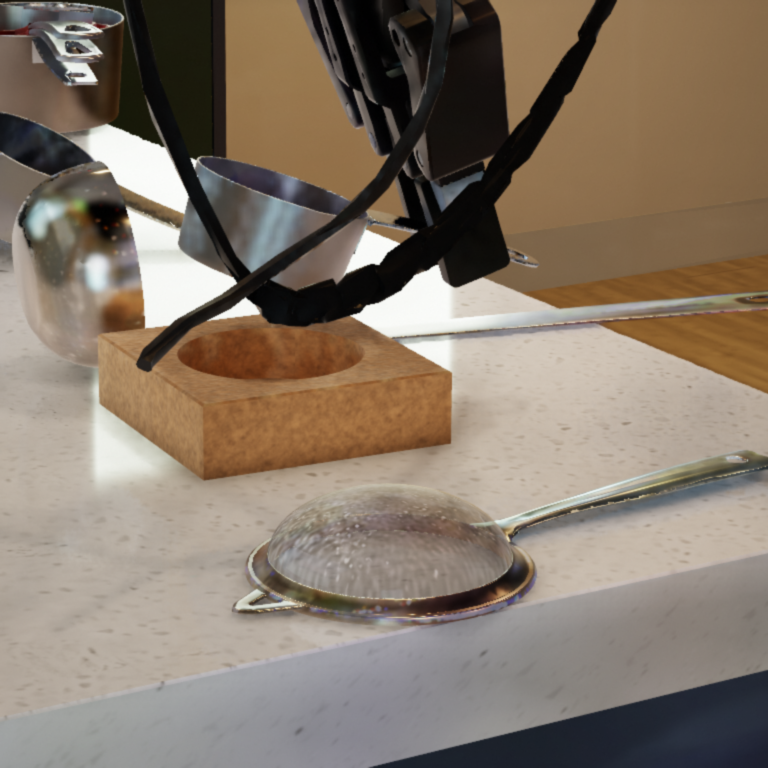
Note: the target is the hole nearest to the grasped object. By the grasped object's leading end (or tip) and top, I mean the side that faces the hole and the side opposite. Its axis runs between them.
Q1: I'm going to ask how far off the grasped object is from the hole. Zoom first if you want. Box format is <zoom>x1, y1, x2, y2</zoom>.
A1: <zoom>120, 90, 460, 430</zoom>
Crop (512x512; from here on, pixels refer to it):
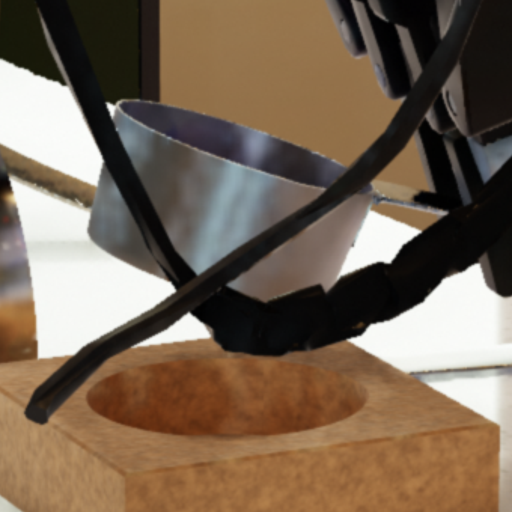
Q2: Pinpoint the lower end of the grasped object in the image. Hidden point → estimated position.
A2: (204,272)
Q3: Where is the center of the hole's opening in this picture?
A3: (227,396)
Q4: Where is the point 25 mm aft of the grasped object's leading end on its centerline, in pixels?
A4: (242,157)
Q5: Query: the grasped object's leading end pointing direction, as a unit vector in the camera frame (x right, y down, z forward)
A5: [-0.32, 0.93, 0.19]
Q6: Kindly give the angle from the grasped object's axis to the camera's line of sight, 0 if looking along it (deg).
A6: 80°
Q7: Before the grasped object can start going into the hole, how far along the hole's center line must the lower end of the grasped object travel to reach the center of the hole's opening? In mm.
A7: 21.5 mm
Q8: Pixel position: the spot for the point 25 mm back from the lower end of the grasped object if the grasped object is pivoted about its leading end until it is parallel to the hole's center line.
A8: (204,153)
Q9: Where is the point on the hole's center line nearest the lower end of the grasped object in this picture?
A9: (227,293)
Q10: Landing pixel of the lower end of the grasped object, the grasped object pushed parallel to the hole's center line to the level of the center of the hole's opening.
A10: (205,373)
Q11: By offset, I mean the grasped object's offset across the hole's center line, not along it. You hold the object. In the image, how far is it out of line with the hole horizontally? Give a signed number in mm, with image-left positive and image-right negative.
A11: +4.6 mm
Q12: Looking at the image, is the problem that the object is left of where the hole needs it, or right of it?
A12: It's left of it.
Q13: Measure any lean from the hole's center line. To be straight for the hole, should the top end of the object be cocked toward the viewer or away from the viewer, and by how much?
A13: Toward the viewer, 5°
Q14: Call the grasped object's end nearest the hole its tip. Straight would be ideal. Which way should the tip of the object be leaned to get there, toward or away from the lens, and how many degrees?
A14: Away from the lens, 5°
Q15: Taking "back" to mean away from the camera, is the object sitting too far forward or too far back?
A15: too far back
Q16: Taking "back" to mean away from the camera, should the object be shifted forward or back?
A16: forward
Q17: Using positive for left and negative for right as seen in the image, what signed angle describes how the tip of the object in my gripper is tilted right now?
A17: 18°
